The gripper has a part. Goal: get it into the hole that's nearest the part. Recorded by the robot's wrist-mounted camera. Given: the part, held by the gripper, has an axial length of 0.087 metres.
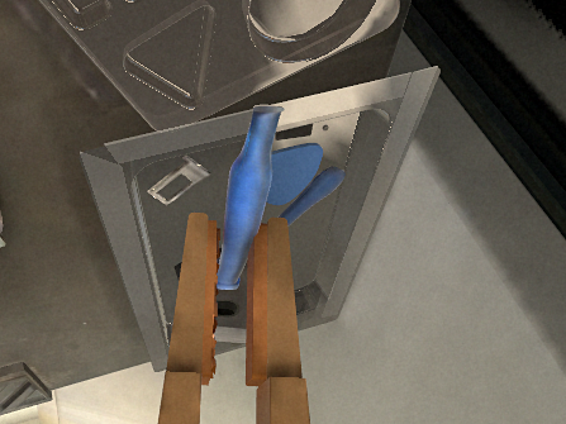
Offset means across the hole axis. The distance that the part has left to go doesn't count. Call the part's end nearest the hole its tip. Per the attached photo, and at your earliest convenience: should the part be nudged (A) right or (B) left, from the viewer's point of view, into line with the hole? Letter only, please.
A
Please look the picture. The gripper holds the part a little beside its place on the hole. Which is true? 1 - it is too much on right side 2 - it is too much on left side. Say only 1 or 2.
2
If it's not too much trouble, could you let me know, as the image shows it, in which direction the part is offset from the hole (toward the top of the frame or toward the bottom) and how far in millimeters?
Toward the bottom of the frame, 4 mm
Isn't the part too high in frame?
No
